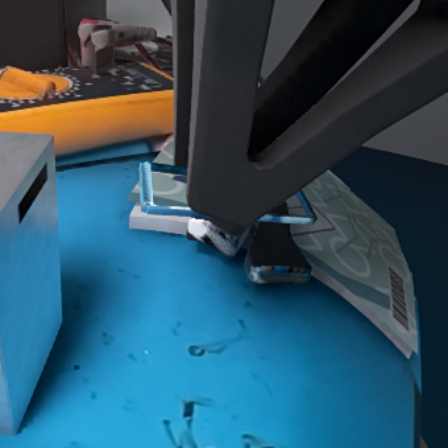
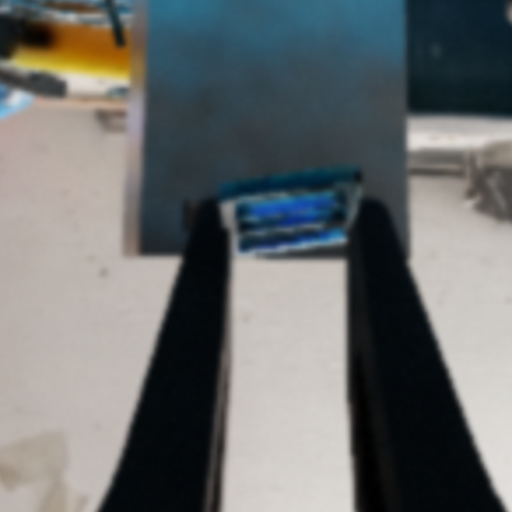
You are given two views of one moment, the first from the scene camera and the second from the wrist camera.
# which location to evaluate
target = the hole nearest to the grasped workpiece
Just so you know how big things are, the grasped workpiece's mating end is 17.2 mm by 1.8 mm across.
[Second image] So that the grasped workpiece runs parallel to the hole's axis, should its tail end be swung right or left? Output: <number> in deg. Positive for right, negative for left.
10.3

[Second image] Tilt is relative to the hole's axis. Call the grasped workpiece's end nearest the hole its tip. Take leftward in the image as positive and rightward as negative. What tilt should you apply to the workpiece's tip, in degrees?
10.3°

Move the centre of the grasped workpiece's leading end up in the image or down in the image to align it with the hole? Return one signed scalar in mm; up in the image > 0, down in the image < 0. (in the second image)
4.2

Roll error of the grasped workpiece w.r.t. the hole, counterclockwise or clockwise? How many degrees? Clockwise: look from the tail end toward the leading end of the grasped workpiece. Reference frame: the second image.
counterclockwise, 6.9 deg

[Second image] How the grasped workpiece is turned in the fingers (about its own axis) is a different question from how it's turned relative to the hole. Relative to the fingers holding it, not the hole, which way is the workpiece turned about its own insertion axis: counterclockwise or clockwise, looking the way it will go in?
Counterclockwise

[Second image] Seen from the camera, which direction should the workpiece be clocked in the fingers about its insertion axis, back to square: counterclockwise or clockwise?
clockwise

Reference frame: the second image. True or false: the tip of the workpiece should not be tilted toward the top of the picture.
False

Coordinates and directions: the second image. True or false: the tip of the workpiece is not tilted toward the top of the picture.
True
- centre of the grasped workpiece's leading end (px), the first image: (140,185)
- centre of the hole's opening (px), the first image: (33,191)
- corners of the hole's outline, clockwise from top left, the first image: (46,162), (47,179), (20,223), (18,205)
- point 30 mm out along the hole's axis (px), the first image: (167,206)
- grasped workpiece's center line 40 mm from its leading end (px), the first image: (310,213)
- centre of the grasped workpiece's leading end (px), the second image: (289,242)
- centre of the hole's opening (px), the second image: (250,217)
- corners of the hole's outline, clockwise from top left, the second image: (188,201), (310,204), (310,233), (187,231)
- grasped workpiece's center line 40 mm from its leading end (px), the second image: (328,177)
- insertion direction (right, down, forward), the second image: [-0.25, 0.21, 0.94]
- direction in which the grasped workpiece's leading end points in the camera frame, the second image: [-0.07, 0.35, 0.94]
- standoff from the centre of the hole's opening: 23.9 mm
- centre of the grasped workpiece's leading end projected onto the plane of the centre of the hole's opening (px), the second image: (248,244)
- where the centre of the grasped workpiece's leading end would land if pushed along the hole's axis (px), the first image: (32,174)

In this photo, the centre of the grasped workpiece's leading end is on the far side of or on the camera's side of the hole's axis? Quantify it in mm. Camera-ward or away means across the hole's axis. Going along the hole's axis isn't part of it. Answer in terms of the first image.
camera's side, 1.9 mm
